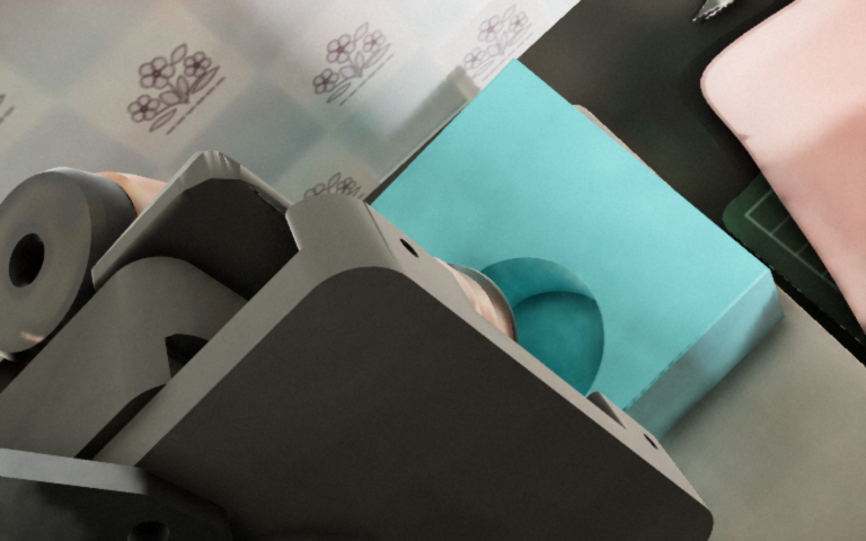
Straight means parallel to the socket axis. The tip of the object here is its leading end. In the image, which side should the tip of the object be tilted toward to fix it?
Left
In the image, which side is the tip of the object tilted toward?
Right
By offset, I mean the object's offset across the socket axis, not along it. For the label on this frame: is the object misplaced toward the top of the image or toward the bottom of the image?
Bottom
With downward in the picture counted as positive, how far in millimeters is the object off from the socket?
+2.2 mm
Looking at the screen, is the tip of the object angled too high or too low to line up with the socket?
Too high
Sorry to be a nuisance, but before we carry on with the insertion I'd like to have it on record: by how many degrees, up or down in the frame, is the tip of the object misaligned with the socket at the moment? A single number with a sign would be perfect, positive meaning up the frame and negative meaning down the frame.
+5°
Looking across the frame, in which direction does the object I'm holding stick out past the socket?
To the left.
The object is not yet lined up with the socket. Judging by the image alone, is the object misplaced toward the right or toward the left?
Toward the left
